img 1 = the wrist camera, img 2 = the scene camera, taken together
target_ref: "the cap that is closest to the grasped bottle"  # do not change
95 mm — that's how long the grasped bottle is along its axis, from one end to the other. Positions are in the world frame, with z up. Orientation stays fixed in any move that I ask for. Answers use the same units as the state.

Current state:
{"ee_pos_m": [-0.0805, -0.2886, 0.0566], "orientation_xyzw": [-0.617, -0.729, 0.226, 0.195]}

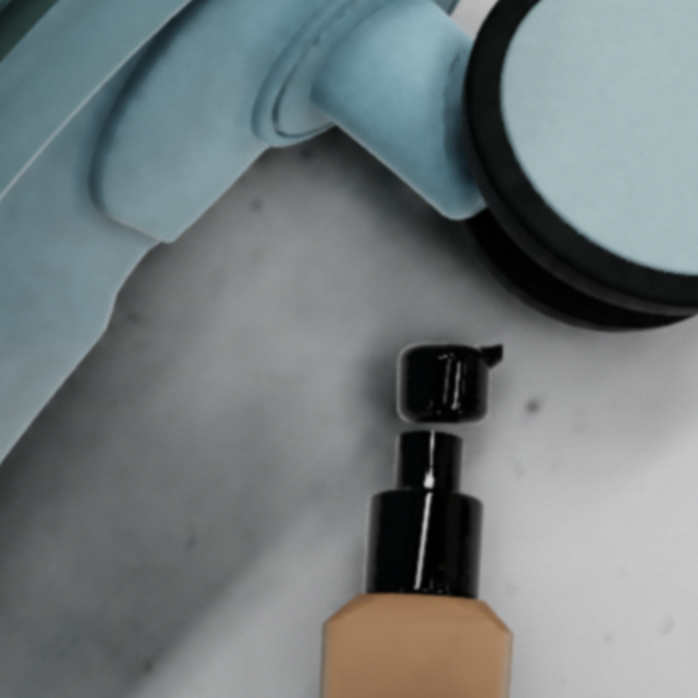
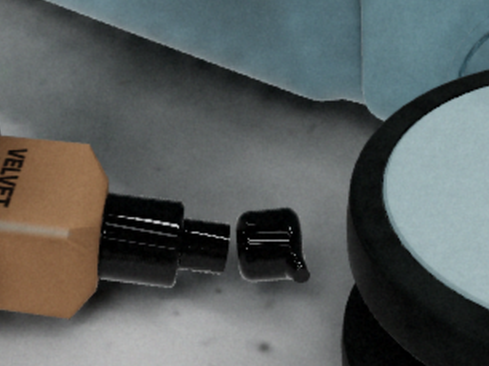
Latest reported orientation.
[-0.617, -0.729, 0.226, 0.195]
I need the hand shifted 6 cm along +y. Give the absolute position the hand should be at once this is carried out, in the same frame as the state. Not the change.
[-0.0805, -0.2286, 0.0566]
